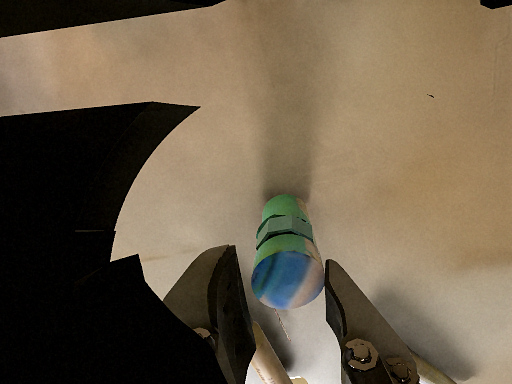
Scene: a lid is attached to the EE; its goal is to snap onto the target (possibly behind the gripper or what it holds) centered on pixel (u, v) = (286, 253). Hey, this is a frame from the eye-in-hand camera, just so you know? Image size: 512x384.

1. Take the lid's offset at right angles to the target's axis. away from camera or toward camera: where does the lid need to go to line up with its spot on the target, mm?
toward camera, 4.5 mm
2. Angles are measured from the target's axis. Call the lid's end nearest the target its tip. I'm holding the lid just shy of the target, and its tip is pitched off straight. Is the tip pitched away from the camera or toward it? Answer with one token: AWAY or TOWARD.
AWAY
